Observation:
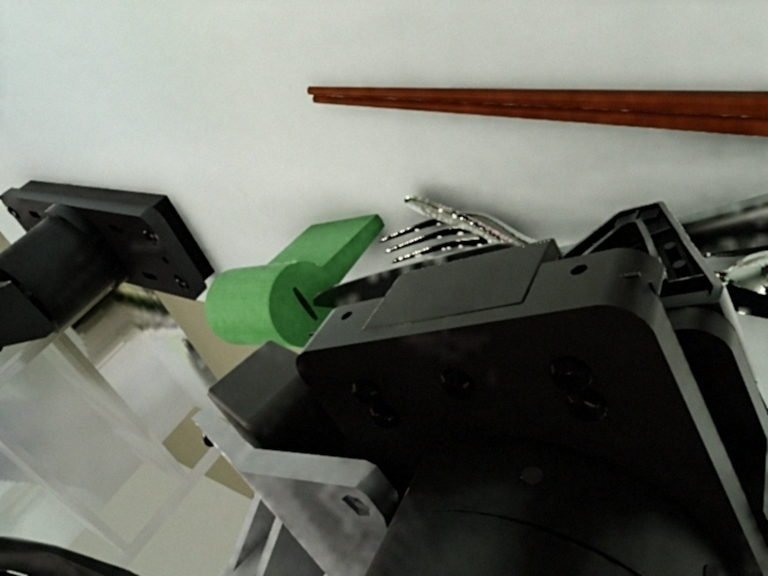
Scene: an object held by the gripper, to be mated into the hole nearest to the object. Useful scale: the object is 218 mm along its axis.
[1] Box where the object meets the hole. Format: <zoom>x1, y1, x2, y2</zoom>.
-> <zoom>260, 260, 380, 380</zoom>
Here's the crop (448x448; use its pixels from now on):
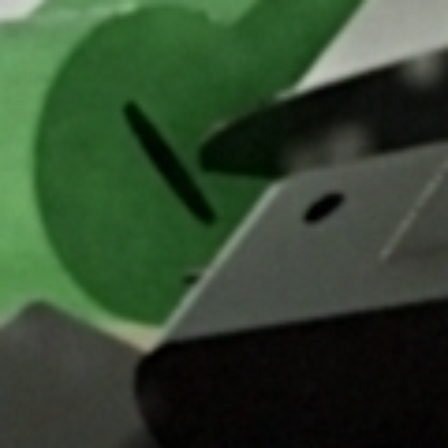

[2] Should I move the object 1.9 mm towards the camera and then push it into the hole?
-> No. Tilt the object's rear end 7° down in the image and 6° towards the camera, pivoting on its leading end. Then make that move, and guide it straight in.
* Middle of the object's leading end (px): (199, 162)
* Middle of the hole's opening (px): (169, 166)
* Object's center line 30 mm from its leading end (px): (395, 123)
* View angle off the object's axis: 43°
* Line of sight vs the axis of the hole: 36°
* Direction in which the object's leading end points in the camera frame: [-0.74, 0.15, 0.65]
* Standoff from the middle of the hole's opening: 3.0 mm
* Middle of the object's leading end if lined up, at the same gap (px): (185, 165)
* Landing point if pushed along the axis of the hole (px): (183, 162)
